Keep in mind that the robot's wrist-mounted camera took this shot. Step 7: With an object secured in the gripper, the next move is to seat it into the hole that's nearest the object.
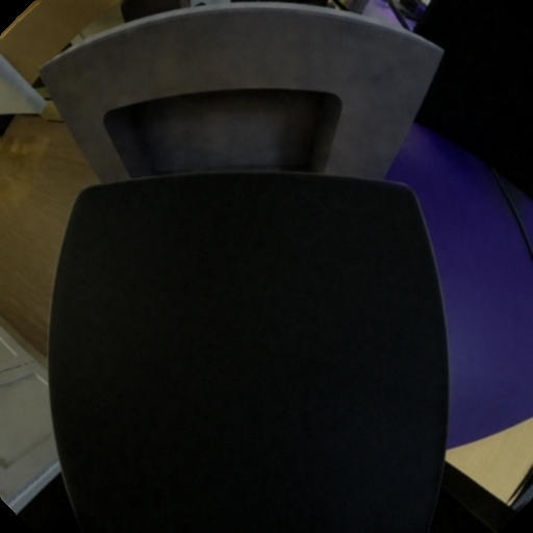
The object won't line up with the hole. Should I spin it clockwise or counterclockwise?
Spin it 2° counterclockwise.

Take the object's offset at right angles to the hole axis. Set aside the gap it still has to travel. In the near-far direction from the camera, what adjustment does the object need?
Move it farther from the camera.

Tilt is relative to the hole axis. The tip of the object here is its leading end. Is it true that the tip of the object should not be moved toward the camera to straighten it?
Yes

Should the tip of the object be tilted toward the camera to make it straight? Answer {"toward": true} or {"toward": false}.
{"toward": false}

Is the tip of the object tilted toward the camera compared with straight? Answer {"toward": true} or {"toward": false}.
{"toward": true}

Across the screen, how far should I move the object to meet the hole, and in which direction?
8 mm to the left

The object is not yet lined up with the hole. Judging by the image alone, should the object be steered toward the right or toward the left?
Toward the left

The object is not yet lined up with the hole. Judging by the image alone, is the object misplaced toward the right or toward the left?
Toward the right
